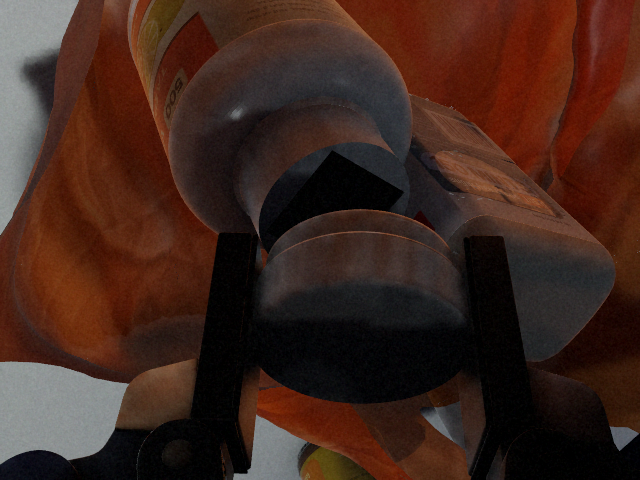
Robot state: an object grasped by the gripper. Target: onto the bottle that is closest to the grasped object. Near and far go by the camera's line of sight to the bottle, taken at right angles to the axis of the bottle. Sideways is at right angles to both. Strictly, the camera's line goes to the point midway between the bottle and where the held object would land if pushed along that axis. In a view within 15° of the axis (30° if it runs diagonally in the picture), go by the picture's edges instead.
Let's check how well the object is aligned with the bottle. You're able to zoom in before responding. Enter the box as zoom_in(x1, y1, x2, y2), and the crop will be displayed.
zoom_in(170, 120, 490, 440)
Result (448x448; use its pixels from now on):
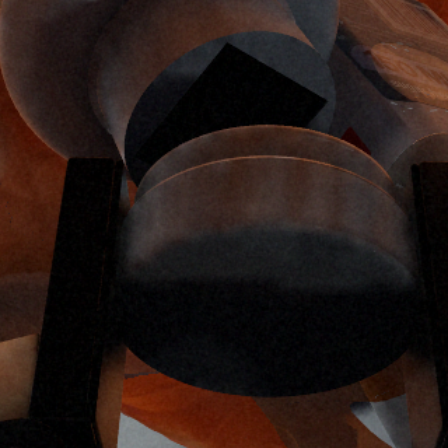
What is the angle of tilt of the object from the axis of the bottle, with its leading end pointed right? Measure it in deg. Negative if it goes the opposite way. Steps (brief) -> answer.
Leading end at x=265, y=217
10 mm back along its center line: x=265, y=277
If it were straight, that would be at x=295, y=268
The difference has a component of 30.1 px left
At about 7.71 px/mm, that's 30.1 / 7.71 = 3.9 mm
Its rear end leans asin(3.9 / 10) = 23° that way, so its leading end points right
=> 23
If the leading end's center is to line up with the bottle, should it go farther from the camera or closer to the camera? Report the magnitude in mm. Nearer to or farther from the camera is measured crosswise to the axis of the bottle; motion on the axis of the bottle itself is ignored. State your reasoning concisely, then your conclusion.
Leading end at x=265, y=217, bottle at x=233, y=128
Gap along the axis ≈ 12.0 mm
Pushed straight on, it lands at x=234, y=163
Its miss has a component of 30.3 px farther from the camera
Scale that way ≈ 4.96 px/mm
Offset = 30.3 / 4.96 = 6.1 mm
=> 6.1 mm closer
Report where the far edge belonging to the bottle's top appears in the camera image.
x=271, y=194
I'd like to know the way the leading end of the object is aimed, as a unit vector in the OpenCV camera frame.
[0.04, -0.75, 0.66]
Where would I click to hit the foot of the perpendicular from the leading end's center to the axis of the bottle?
x=265, y=182
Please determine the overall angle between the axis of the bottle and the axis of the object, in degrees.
23
